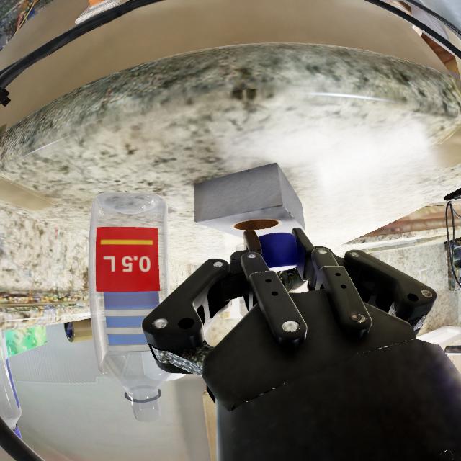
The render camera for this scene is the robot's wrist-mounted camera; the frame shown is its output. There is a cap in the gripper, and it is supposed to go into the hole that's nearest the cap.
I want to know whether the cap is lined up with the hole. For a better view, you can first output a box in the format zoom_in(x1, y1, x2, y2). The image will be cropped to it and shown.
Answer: zoom_in(190, 170, 340, 320)
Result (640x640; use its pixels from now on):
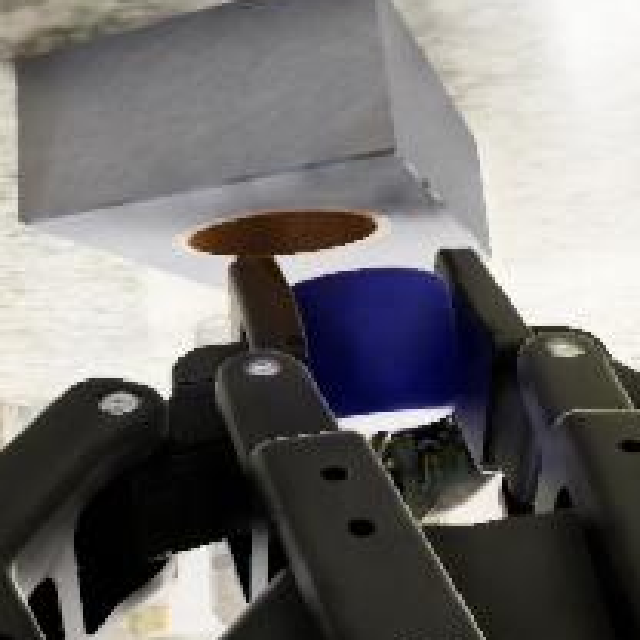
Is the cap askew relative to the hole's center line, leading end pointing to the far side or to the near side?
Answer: Far side
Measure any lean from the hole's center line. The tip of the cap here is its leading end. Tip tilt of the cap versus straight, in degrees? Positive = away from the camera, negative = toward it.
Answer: +4°
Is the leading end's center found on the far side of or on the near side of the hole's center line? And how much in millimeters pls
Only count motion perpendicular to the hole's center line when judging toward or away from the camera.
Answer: Unclear from this view: somewhere between 3.0 mm to the near side and 7.0 mm to the far side. A closer look or another angle would help.
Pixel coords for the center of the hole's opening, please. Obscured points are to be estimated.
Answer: (282, 236)
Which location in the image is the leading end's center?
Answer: (358, 288)
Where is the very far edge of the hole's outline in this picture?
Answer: (287, 255)
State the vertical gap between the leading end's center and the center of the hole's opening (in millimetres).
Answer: 10.4 mm
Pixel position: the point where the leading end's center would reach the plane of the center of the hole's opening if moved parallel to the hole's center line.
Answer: (352, 228)
